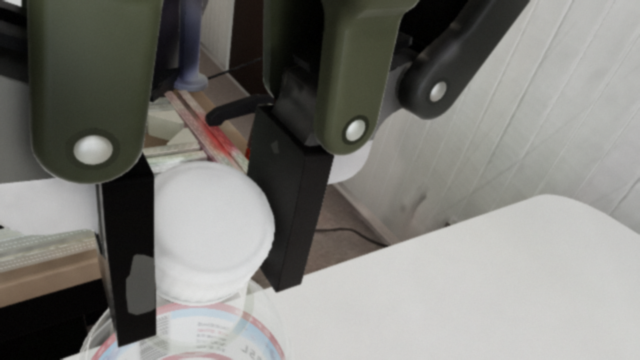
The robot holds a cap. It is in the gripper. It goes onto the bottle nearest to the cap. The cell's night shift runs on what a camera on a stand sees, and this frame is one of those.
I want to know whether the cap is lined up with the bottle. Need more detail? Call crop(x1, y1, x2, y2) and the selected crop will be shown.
crop(30, 40, 350, 360)
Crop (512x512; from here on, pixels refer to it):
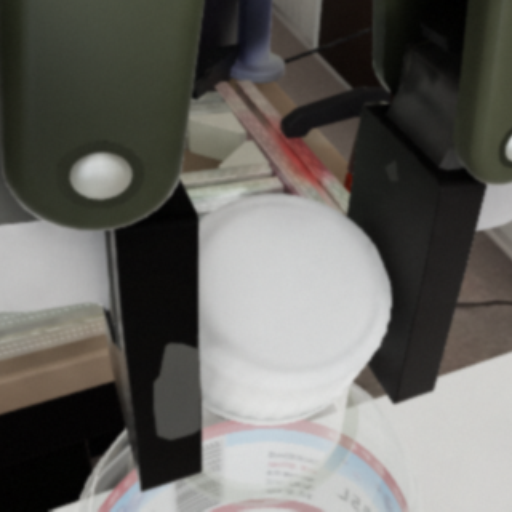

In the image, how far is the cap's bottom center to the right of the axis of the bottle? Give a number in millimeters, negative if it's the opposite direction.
0

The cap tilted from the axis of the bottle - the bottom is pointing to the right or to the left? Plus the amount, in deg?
left, 8 degrees

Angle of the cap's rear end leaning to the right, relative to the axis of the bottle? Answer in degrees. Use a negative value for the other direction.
8

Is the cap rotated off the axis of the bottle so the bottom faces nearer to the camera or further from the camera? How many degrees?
further, 23 degrees

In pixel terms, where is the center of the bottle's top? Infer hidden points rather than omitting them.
(266, 415)

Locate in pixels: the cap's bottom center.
(270, 325)

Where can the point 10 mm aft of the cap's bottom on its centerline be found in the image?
(283, 296)

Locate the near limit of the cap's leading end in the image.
(257, 425)

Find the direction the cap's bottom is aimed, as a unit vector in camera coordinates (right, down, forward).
[-0.41, 0.50, 0.76]

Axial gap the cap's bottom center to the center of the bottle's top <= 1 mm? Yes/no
no

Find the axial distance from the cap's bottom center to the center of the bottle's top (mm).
21 mm

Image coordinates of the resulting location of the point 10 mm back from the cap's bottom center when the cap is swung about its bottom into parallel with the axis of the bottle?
(273, 271)

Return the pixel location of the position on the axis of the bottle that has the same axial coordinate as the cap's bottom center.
(272, 322)

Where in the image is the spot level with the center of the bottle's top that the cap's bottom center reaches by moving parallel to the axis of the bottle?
(264, 418)
